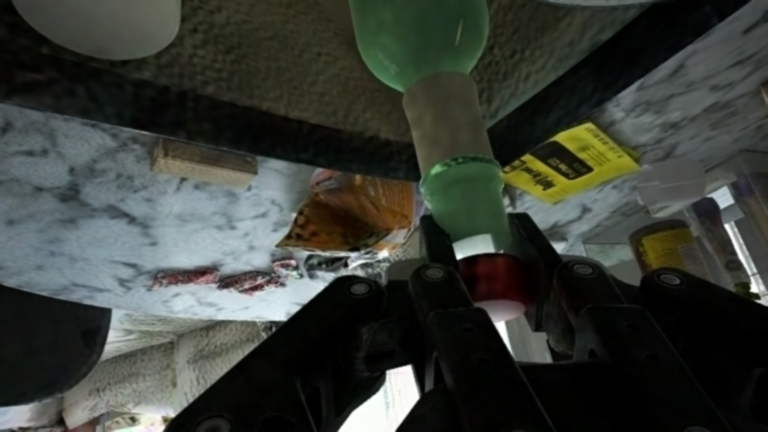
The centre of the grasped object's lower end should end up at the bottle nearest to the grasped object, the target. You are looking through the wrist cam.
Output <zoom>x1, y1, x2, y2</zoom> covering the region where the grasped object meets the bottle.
<zoom>390, 190, 540, 340</zoom>
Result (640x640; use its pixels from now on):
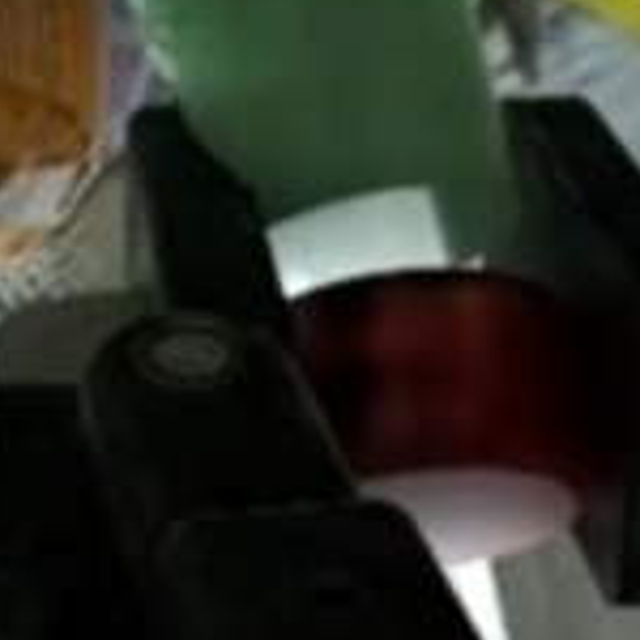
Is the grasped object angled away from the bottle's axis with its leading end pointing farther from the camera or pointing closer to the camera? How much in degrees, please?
Farther, 6°
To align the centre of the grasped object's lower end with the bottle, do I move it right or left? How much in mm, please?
Right, 0.1 mm
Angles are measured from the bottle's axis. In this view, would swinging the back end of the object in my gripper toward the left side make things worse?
Yes
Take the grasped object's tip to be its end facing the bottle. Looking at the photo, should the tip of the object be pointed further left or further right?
It should be pointed further left.
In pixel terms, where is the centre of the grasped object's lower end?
(392, 339)
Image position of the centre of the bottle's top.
(371, 247)
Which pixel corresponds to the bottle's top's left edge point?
(220, 281)
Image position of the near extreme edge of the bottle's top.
(358, 195)
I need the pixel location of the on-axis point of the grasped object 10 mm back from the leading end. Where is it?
(413, 476)
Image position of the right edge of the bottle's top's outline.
(525, 212)
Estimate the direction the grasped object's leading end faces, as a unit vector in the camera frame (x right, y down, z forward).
[-0.05, -0.87, 0.50]
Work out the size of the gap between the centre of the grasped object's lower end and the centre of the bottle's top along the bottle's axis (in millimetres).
6.8 mm
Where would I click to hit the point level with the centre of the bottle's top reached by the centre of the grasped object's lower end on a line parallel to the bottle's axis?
(370, 249)
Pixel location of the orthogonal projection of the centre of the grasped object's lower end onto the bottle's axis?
(393, 337)
